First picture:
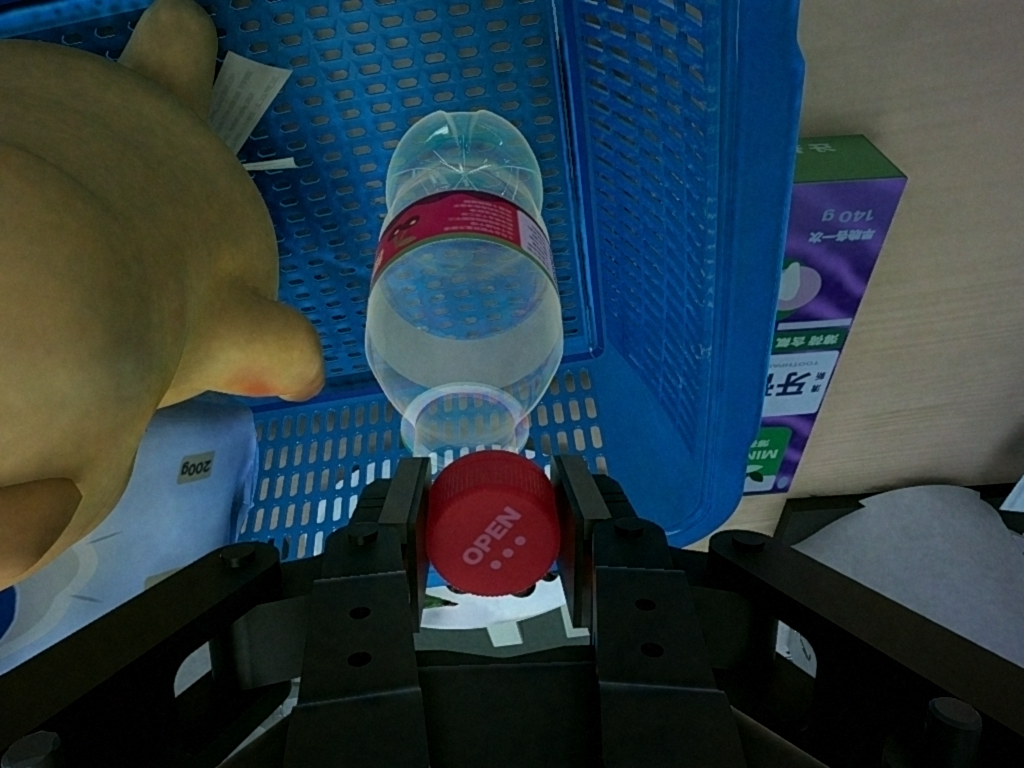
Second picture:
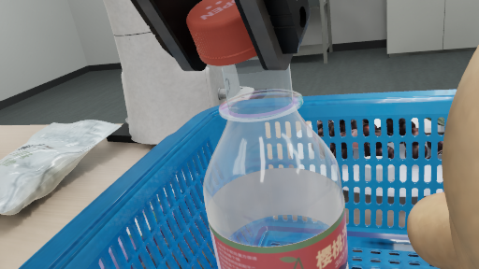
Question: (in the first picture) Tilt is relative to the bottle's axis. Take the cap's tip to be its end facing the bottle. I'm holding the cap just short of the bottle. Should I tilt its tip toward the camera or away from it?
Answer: Toward the camera.
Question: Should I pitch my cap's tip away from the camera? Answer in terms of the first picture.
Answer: No.
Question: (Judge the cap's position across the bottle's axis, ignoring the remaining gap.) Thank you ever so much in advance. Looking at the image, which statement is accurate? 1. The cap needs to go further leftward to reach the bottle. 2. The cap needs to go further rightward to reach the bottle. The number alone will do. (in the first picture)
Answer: 1
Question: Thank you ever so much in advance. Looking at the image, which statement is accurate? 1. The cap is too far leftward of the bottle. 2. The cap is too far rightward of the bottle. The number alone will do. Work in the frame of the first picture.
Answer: 2
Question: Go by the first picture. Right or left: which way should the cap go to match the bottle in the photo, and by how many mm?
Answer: Left, 6 mm
